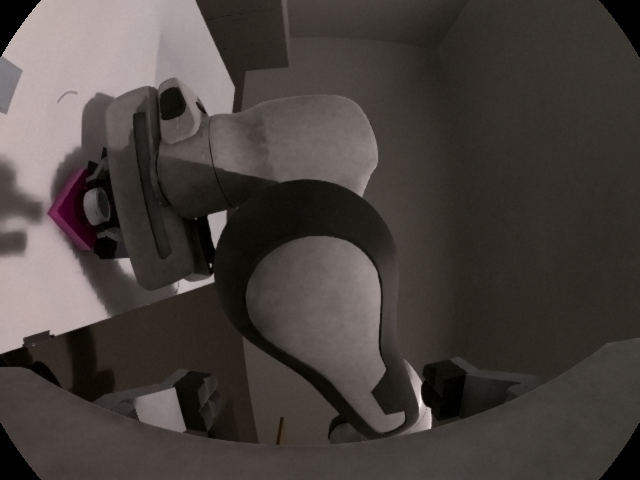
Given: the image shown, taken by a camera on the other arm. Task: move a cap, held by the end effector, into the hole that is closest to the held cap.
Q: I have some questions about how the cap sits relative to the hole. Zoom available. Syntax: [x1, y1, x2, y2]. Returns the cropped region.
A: [20, 170, 120, 270]
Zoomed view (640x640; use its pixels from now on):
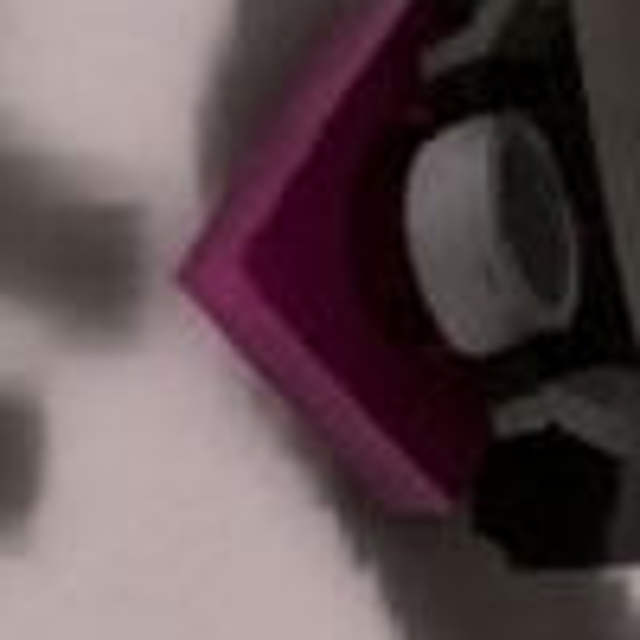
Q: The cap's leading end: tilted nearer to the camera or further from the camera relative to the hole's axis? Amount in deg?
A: Nearer, 25 degrees
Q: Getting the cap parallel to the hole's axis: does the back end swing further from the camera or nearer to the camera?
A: Nearer
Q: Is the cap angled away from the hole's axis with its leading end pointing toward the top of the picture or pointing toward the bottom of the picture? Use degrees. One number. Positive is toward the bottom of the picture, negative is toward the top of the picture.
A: 9
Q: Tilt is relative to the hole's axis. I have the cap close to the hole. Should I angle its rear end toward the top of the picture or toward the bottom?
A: Bottom
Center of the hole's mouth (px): [428, 231]
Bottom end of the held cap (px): [448, 250]
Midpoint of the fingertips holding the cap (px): [471, 246]
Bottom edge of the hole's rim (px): [441, 352]
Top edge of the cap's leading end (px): [426, 146]
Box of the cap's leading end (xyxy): [401, 147, 492, 356]
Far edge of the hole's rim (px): [507, 219]
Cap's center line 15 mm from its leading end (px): [517, 225]
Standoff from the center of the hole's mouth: 8 mm
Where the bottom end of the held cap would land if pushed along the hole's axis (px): [423, 254]
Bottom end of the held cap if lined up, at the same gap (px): [453, 227]
